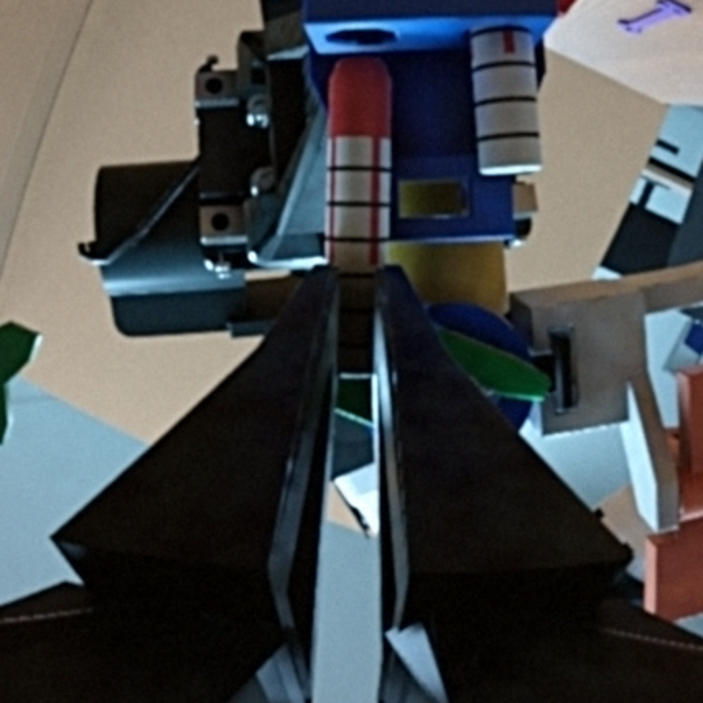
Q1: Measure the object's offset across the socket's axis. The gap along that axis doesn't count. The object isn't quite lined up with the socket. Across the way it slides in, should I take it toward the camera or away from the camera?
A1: toward

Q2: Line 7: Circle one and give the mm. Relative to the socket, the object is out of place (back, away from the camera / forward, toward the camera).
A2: Back, away from the camera, 3.0 mm

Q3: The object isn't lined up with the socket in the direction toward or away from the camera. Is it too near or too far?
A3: Too far

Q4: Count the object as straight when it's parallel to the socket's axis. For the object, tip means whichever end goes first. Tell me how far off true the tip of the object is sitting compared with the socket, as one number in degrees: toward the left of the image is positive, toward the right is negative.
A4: -4°

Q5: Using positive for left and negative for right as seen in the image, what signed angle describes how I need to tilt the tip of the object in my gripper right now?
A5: 4°
